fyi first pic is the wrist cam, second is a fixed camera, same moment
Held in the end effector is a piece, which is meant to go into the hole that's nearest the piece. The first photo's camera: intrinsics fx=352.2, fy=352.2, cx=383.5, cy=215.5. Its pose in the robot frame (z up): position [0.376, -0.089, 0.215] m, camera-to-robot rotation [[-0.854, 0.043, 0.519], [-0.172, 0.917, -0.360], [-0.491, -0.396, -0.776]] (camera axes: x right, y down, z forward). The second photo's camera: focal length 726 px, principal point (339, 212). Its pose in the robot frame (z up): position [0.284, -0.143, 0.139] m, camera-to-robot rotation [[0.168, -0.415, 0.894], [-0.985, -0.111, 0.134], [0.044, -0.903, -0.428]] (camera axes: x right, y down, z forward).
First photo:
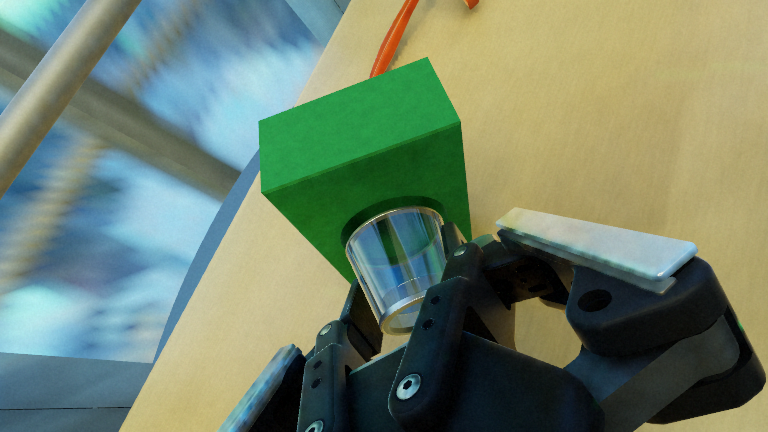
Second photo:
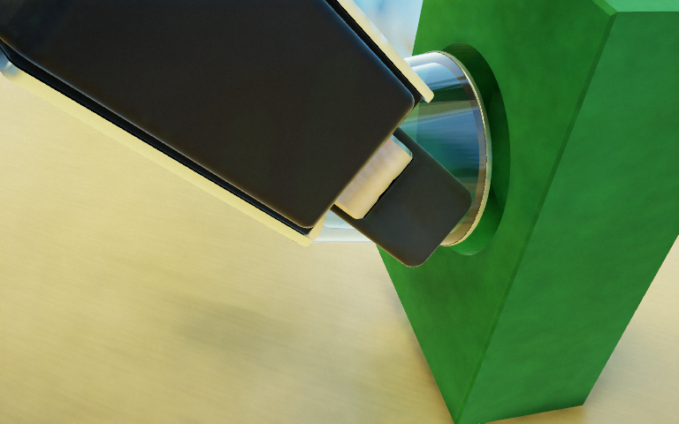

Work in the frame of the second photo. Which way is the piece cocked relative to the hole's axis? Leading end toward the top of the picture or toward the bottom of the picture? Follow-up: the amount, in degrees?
1 deg up
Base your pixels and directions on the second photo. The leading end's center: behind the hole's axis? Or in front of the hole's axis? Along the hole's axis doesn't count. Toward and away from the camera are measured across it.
behind
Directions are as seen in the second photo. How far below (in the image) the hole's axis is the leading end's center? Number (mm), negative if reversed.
-0.5
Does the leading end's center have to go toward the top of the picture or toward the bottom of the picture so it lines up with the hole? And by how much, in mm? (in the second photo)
0.5 mm down
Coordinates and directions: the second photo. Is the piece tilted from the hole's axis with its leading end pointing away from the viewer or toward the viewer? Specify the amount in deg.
5 deg away
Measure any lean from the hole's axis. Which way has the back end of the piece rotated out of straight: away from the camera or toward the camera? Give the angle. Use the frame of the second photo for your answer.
Toward the camera, 5°
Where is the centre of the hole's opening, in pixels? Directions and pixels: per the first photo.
(394, 230)
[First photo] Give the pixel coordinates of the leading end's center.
(395, 239)
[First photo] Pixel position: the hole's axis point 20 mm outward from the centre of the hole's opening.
(405, 266)
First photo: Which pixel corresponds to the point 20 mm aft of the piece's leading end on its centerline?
(408, 274)
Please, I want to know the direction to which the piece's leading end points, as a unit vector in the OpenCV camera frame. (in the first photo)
[-0.29, -0.75, 0.59]
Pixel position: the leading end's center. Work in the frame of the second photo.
(438, 149)
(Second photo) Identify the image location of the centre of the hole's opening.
(457, 150)
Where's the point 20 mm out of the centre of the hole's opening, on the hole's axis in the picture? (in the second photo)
(383, 155)
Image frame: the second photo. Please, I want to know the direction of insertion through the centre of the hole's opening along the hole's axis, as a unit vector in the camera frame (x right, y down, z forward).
[0.96, -0.08, 0.27]
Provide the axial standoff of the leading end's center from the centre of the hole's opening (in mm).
4.7
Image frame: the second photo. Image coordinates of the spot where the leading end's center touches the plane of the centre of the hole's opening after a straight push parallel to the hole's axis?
(455, 148)
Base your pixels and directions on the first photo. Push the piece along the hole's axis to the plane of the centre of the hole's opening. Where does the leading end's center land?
(392, 231)
